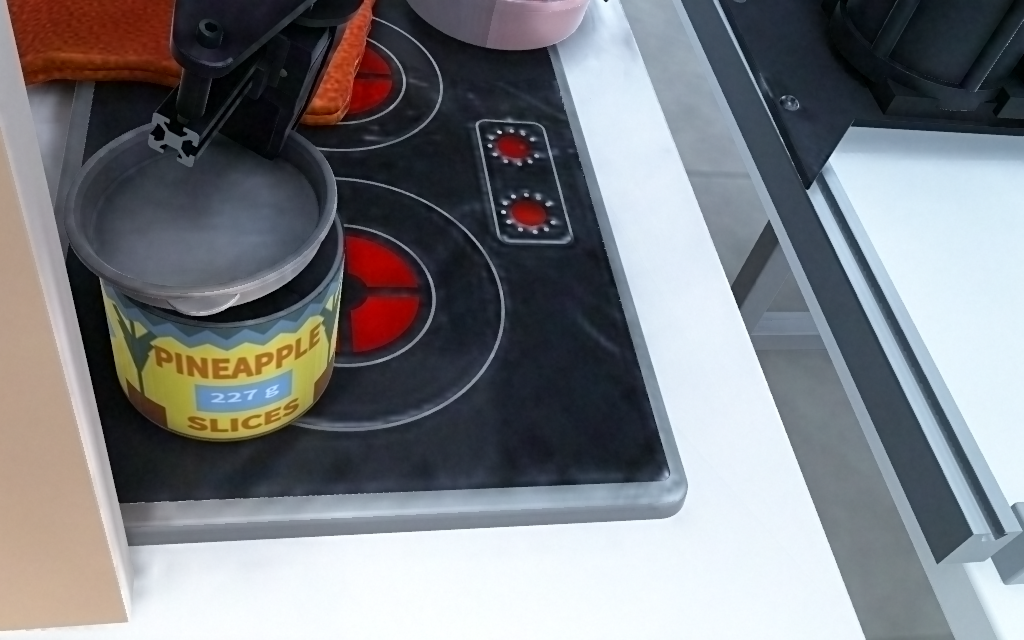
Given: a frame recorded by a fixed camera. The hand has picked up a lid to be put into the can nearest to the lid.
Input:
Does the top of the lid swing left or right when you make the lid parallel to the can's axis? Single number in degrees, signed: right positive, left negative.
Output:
7

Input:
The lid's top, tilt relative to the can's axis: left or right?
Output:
Left

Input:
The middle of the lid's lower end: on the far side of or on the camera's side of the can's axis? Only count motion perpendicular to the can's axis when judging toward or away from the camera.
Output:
Camera's side

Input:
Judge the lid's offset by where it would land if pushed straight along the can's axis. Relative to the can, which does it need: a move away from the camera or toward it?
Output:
away

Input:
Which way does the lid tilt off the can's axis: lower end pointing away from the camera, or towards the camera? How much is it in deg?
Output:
Towards, 2 degrees

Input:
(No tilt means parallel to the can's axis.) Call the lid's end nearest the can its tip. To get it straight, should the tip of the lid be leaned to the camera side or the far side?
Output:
Lean it 2° to the far side.
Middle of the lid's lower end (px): [209, 223]
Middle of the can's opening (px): [223, 234]
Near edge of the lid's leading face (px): [212, 310]
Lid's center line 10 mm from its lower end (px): [203, 194]
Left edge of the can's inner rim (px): [101, 236]
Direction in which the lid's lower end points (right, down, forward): [-0.08, 0.64, 0.77]
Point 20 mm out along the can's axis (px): [221, 177]
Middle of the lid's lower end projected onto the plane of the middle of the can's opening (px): [210, 243]
